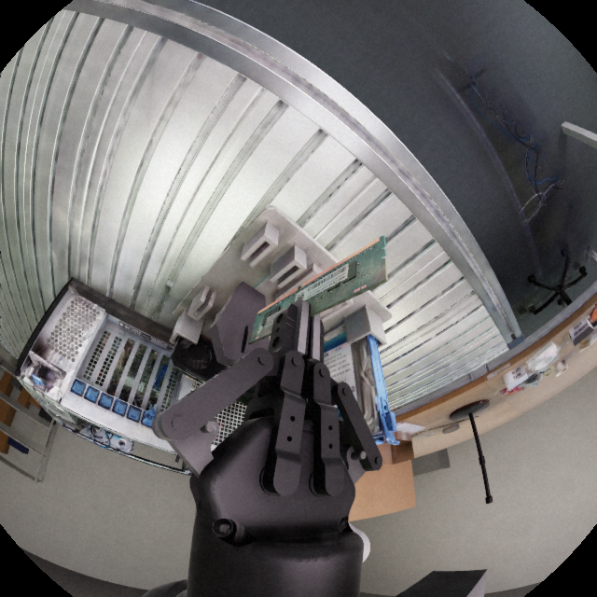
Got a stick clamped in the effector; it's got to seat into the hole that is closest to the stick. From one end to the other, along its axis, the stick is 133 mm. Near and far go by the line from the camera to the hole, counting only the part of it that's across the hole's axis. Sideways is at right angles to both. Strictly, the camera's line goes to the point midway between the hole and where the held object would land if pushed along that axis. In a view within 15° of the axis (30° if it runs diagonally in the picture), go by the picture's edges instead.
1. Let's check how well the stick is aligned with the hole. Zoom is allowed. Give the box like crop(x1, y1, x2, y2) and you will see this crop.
crop(190, 190, 370, 370)
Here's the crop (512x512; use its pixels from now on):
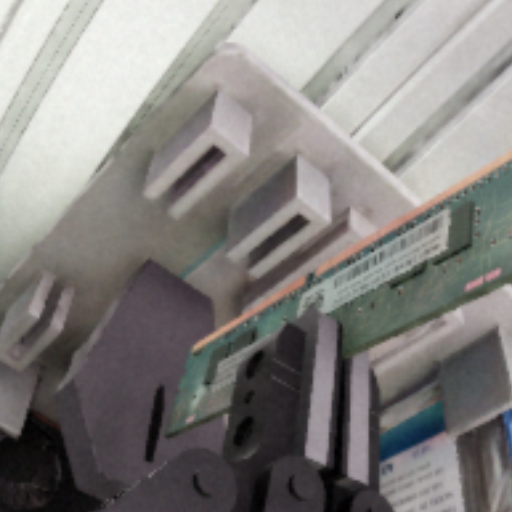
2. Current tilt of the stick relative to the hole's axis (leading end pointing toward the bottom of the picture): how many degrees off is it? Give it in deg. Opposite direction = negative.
-4
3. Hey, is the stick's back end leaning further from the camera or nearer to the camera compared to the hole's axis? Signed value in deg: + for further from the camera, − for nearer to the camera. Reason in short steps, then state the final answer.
If it were straight, the stick would be seen about 47° from end-on
It's seen about 32° from end-on
Its back end leans 47 - 32 = 15° nearer to the camera, so its leading end points further from the camera
=> -15
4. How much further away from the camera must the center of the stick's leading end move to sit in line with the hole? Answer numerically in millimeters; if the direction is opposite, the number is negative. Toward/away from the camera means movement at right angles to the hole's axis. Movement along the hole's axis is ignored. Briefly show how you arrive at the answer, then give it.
Leading end at (178, 392), hole at (155, 421)
Gap along the axis ≈ 25.9 mm
Pushed straight in, it lands at (131, 426)
Its miss has a component of 22.7 px nearer to the camera
Scale that way ≈ 2.2 px/mm
Offset = 22.7 / 2.2 = 10.3 mm
=> 10.3
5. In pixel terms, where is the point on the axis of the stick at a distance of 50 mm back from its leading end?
(275, 339)
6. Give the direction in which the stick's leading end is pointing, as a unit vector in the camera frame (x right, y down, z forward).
[-0.61, 0.34, 0.71]
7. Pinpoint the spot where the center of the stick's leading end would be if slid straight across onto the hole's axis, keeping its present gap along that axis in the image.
(203, 388)
